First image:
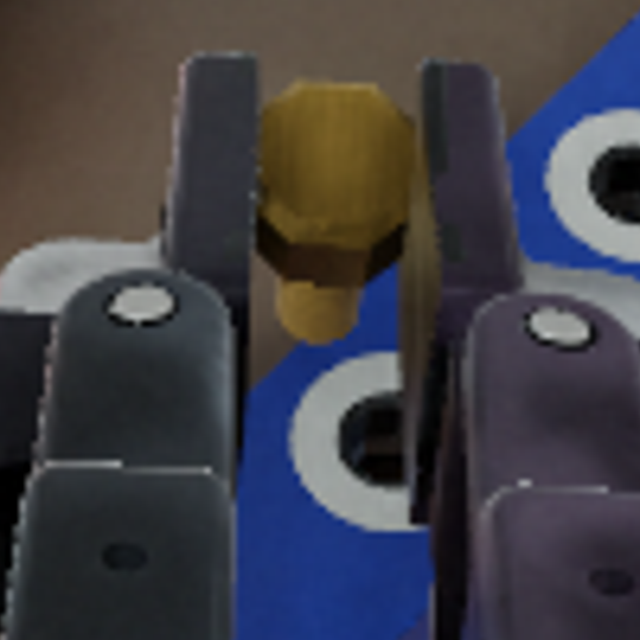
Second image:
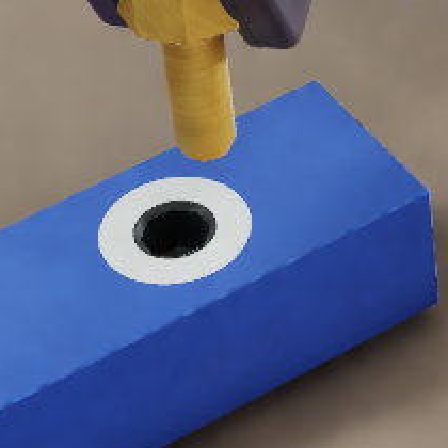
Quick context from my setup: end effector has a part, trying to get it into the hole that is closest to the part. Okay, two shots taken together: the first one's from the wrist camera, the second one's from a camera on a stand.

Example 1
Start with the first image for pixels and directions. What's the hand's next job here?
Swing the part's upper end 4.9 deg further from the camera, pivoting on its lower end. Move the part 8.6 mm to the right and 2.5 mm nearer to the camera. Then push it straight in.

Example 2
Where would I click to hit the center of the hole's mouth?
(391, 439)

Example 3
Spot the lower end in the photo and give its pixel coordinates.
(317, 315)

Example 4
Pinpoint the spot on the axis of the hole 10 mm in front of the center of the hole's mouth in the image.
(397, 393)

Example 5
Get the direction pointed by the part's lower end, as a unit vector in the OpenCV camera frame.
[-0.03, 0.46, 0.89]

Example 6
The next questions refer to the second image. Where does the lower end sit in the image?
(206, 148)

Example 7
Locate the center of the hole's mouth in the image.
(175, 229)

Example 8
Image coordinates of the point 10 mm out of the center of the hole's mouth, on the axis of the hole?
(165, 175)

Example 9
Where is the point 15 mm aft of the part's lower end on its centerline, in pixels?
(194, 52)

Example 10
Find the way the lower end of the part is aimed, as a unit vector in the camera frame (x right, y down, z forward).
[0.07, 0.80, 0.60]

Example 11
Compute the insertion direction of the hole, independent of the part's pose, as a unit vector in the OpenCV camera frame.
[0.08, 0.74, 0.67]

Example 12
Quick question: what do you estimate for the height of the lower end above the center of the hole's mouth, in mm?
19.4

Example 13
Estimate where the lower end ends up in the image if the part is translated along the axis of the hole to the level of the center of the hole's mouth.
(224, 255)

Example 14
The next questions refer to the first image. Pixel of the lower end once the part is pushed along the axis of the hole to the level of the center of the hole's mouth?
(311, 410)

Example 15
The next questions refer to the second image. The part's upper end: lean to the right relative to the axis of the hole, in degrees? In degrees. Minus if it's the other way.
+1.6
